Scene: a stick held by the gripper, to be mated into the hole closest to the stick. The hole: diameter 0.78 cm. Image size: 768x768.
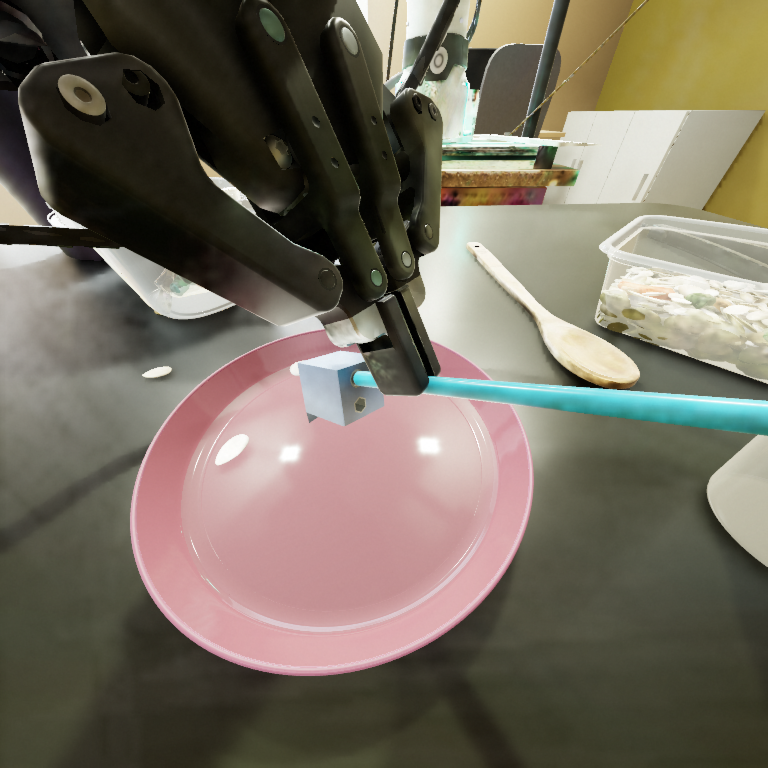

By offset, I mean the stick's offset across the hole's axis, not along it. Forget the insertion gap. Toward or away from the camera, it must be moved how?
Away from the camera

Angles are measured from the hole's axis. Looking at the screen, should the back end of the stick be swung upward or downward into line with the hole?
downward
